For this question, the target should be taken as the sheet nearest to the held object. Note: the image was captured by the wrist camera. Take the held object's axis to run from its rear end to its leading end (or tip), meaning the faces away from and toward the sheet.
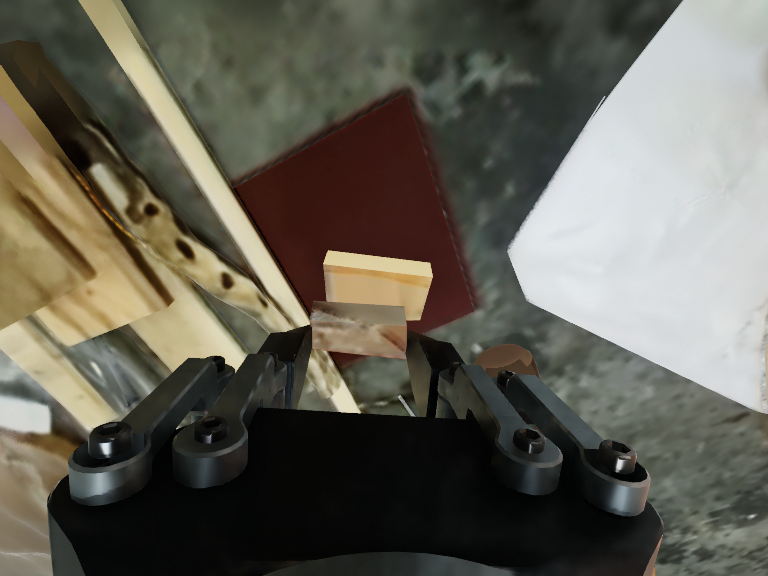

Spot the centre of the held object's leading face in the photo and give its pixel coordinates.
(360, 320)
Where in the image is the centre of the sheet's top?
(367, 255)
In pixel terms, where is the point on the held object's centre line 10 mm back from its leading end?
(360, 335)
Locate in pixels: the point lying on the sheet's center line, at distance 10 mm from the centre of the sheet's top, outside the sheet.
(366, 263)
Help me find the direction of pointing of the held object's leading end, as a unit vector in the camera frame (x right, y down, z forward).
[-0.04, -0.57, 0.82]
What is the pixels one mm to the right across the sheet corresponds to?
2.0
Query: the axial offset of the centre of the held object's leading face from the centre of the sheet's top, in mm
37.6 mm
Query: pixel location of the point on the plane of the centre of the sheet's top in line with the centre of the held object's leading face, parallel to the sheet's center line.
(365, 281)
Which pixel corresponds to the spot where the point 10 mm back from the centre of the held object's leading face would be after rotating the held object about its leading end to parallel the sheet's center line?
(359, 333)
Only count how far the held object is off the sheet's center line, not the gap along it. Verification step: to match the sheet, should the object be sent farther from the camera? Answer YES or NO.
NO
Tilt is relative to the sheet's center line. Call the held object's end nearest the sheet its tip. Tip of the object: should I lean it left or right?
Right.
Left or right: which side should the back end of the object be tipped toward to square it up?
Left
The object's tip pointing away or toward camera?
toward
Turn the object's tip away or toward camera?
away
